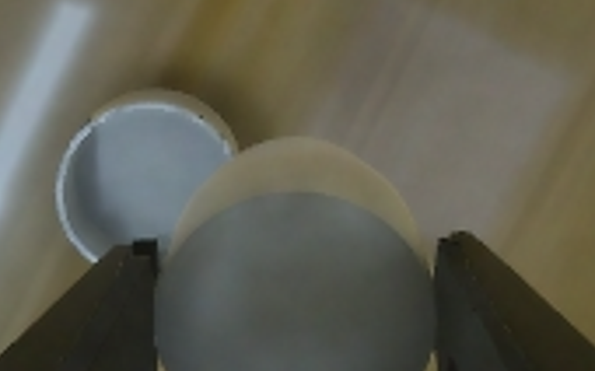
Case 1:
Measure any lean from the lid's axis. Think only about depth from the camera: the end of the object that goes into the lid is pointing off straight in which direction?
Toward the camera

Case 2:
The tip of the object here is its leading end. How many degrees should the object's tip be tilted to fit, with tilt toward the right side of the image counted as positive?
-4°

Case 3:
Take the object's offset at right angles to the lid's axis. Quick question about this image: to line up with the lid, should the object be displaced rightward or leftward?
It should be displaced leftward.

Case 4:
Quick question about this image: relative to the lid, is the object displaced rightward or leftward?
It's displaced rightward.

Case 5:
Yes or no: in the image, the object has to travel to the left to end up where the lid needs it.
Yes

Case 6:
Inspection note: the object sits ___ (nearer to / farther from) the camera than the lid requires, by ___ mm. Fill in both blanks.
Nearer to, 6.6 mm

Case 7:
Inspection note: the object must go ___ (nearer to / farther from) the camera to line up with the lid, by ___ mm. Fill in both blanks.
Farther from, 6.6 mm

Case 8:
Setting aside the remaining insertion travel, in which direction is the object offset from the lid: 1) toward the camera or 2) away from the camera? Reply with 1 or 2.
1
